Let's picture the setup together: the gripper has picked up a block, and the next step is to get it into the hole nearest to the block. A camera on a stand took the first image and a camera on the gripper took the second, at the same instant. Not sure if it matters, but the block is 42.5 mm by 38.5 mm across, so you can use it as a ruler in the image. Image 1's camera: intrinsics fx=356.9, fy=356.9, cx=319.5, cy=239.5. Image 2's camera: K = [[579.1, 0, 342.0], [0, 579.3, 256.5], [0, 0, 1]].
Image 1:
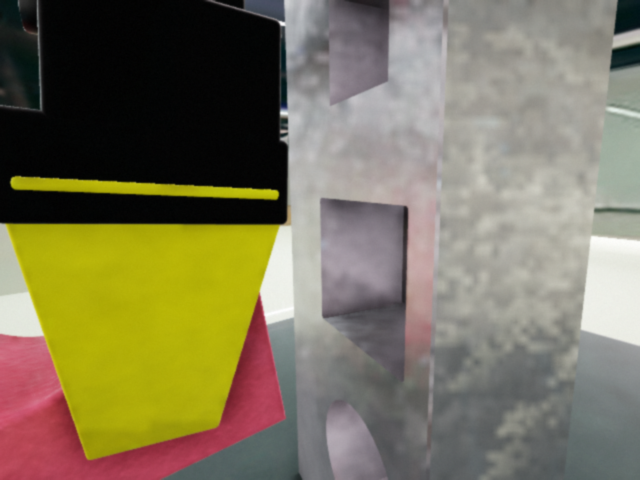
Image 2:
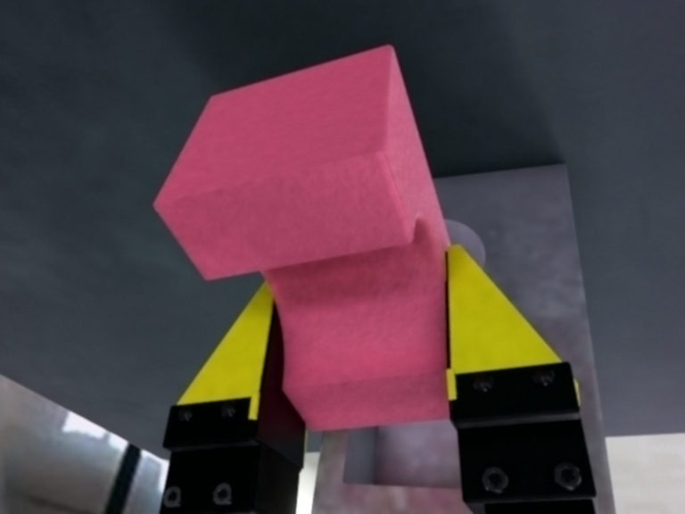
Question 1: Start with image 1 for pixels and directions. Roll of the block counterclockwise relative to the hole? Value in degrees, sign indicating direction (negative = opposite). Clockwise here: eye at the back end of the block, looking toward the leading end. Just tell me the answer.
+5
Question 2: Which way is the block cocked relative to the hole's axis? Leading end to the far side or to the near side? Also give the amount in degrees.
Far side, 1 deg
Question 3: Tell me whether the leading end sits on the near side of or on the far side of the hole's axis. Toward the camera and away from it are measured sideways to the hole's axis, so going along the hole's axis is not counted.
Near side
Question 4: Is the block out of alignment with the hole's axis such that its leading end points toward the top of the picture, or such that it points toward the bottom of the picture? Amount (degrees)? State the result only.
Up, 8 deg
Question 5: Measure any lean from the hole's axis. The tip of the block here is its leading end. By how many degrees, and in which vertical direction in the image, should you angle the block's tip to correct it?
8° down
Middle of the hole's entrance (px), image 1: [354, 275]
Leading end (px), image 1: [239, 303]
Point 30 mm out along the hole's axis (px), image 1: [248, 290]
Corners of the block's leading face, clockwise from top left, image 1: [205, 223], [248, 227], [287, 420], [233, 348]
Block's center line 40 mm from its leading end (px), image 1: [34, 366]
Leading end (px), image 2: [391, 361]
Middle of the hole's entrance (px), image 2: [420, 418]
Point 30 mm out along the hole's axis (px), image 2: [399, 373]
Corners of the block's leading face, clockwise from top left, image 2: [327, 317], [466, 296], [475, 416], [309, 431]
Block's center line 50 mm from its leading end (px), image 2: [328, 225]
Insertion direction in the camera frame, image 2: [0.29, 0.61, 0.74]
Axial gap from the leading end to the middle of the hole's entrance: 33 mm
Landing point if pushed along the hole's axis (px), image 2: [415, 411]
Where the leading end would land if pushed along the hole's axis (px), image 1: [357, 284]
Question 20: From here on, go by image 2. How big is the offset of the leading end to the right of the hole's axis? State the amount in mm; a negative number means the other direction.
0
